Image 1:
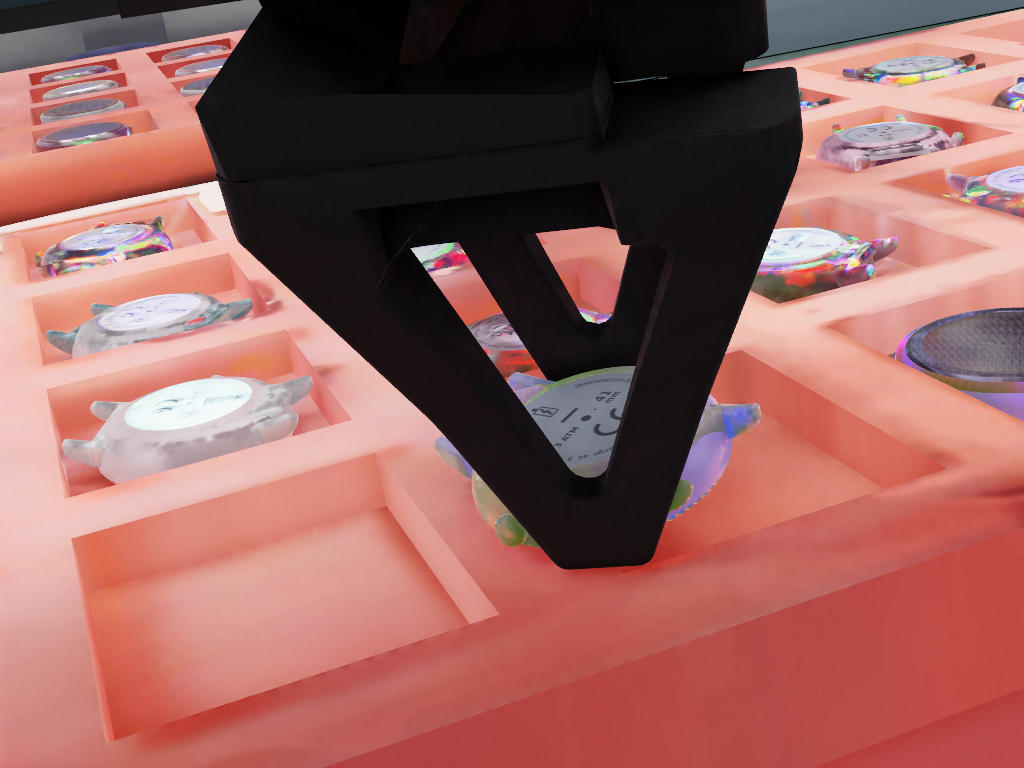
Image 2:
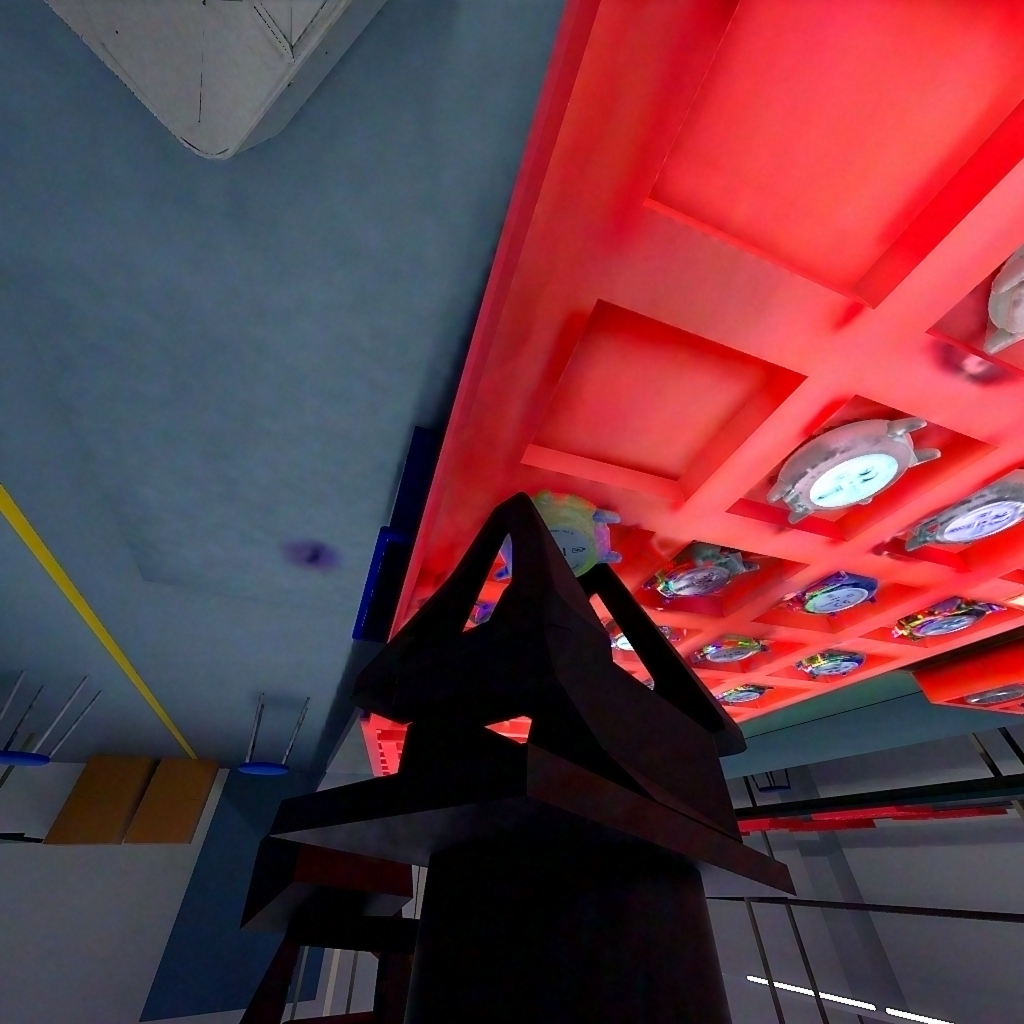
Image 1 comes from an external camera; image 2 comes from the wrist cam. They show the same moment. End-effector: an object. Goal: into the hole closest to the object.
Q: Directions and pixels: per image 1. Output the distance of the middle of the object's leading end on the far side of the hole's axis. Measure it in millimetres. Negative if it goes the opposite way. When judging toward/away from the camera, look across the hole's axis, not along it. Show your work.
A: Image 1: leading end at (604,474), hole at (690,444)
Image 2: leading end at (551,533), hole at (554,556)
Let g be the gap along the axis, d the offset away from image 1's camera, and s the offset to the right in image 1
s ≈ -14.9 mm
In image 1 it looks -3.6 mm out along the axis: 0.91 g + 0.42 d + 0.01 s = -3.6
In image 2 it looks -0.3 mm across the axis (right is positive): 0.64 d - 0.77 s = -0.3
Solving: g = 4.7 mm, d = -18.4 mm
Final answer: -18.4
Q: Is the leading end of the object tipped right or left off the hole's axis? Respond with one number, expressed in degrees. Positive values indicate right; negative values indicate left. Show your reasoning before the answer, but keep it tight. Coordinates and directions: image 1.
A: Leading end at (604,474)
10 mm back along its center line: (589,423)
If it were straight, that would be at (597,419)
The difference has a component of 8.6 px left
At about 6.25 px/mm, that's 8.6 / 6.25 = 1.4 mm
Its back end leans asin(1.4 / 10) = 8° that way, so its leading end points right
Final answer: 8
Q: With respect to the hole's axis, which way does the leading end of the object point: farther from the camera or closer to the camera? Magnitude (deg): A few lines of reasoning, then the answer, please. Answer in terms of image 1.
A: Leading end at (604,474)
10 mm back along its center line: (589,423)
If it were straight, that would be at (597,419)
The difference has a component of 2.8 px closer to the camera
At about 2.52 px/mm, that's 2.8 / 2.52 = 1.1 mm
Its back end leans asin(1.1 / 10) = 6° that way, so its leading end points farther from the camera
Final answer: 6° farther
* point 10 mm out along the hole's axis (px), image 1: (685,392)
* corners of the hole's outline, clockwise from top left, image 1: (471,424), (741,349), (952,468), (620,575)
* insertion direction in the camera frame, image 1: [0.14, 0.92, 0.37]
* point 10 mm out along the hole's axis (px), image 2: (556,575)
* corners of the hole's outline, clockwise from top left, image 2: (502,499), (657,531), (592,597), (464,577)
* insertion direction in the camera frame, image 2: [-0.02, -0.76, 0.65]
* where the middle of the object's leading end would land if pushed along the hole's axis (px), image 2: (550,524)
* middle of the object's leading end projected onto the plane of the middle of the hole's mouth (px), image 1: (608,500)
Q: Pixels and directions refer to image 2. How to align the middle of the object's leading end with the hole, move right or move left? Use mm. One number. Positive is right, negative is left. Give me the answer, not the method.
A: 0.3
